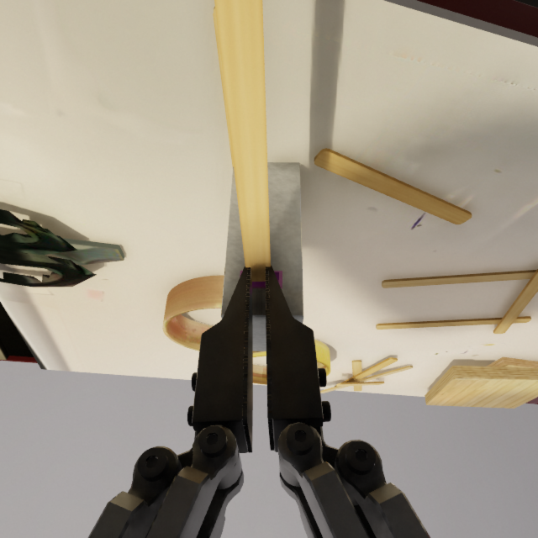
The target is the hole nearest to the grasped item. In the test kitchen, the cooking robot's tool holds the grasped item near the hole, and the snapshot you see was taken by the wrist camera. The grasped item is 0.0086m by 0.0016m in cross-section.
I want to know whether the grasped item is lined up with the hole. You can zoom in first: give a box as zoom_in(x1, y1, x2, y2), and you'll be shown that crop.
zoom_in(220, 220, 320, 320)
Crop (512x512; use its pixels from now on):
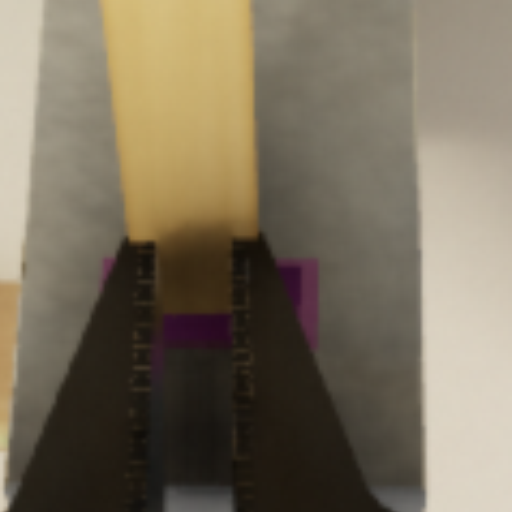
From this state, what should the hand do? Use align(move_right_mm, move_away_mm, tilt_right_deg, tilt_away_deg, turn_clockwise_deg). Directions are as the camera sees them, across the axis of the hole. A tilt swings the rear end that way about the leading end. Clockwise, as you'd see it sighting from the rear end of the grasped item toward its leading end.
align(0.7, 1.6, 0, -4, 2)
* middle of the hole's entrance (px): (208, 303)
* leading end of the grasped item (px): (198, 304)
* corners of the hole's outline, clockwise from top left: (118, 264), (301, 265), (300, 342), (114, 340)
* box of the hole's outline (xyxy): [114, 264, 301, 342]
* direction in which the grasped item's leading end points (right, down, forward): [0.02, 0.57, 0.82]
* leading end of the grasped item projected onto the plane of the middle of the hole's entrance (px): (200, 323)
